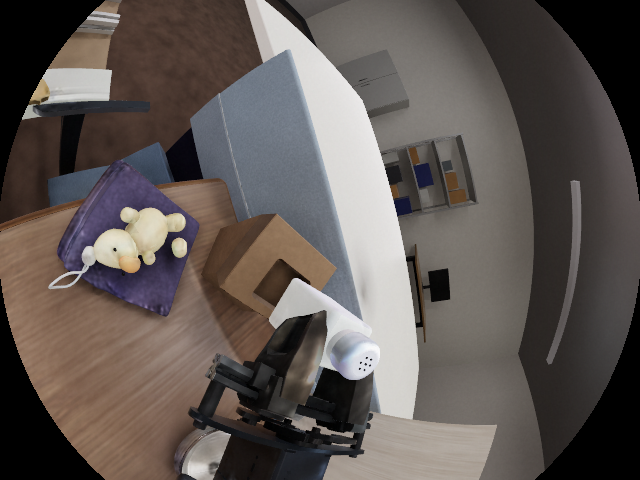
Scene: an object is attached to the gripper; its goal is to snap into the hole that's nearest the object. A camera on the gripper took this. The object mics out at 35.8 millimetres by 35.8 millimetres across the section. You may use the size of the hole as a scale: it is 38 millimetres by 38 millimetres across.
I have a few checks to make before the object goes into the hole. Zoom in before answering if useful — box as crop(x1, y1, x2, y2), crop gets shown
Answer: crop(210, 210, 400, 400)
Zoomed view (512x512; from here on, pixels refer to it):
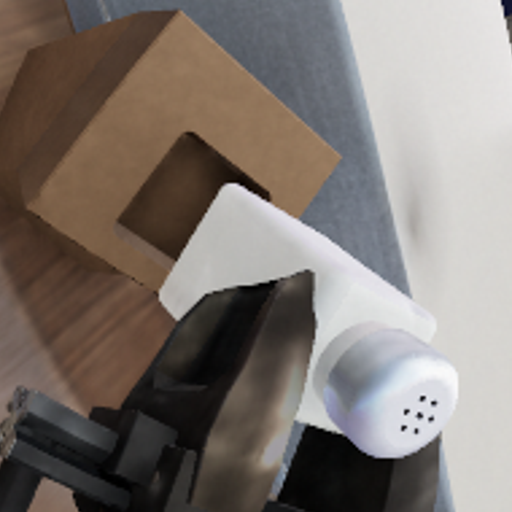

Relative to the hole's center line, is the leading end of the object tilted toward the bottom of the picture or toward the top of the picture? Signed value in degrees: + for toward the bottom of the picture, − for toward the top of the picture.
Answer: 2.2

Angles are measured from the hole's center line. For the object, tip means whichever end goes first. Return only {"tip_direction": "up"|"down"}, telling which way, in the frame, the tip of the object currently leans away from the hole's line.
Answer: {"tip_direction": "down"}

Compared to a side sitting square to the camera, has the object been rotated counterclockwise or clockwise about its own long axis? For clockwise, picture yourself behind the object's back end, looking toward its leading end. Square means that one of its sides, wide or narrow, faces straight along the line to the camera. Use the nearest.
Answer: Counterclockwise

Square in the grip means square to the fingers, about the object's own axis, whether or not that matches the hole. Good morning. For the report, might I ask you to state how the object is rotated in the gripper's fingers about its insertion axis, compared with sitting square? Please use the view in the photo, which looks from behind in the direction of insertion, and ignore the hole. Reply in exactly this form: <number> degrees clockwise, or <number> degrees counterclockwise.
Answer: 7.0 degrees counterclockwise

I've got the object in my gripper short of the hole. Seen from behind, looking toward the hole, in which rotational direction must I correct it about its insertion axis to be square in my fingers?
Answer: Clockwise

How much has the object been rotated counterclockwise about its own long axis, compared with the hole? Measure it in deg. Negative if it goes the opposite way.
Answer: 5.5

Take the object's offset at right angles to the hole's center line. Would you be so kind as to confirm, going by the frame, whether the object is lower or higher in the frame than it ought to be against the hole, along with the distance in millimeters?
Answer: Lower, 6.2 mm

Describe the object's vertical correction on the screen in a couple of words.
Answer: Move it up
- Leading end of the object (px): (243, 266)
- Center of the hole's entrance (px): (195, 213)
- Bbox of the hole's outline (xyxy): [108, 126, 275, 293]
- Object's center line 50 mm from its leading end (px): (339, 350)
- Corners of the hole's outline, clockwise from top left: (186, 126), (275, 196), (204, 293), (108, 230)
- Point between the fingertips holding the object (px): (328, 326)
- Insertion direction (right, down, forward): [-0.49, -0.09, 0.87]
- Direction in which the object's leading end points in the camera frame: [-0.44, -0.06, 0.90]
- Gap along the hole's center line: 28.9 mm
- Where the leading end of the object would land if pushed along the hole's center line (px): (204, 232)
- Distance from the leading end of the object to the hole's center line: 6.7 mm
